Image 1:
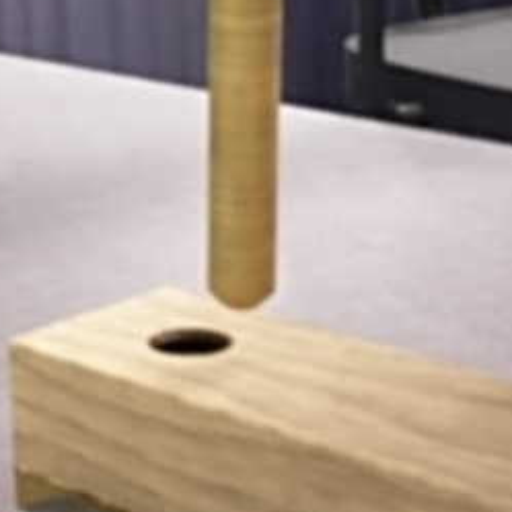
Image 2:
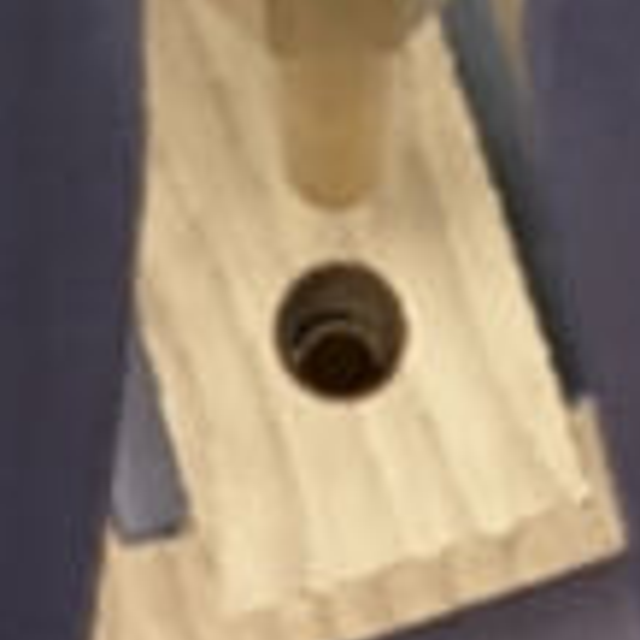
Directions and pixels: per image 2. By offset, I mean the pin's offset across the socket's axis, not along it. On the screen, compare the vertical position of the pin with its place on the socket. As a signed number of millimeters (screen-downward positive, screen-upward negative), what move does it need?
+9 mm
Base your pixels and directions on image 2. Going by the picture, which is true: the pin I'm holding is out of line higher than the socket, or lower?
higher
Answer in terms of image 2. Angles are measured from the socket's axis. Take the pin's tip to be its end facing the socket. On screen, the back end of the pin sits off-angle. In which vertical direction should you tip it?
Down
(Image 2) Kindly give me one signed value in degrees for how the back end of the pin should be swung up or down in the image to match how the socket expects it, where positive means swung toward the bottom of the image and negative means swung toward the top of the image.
+4°
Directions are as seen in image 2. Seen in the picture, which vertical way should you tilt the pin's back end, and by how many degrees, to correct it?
Down, 4°
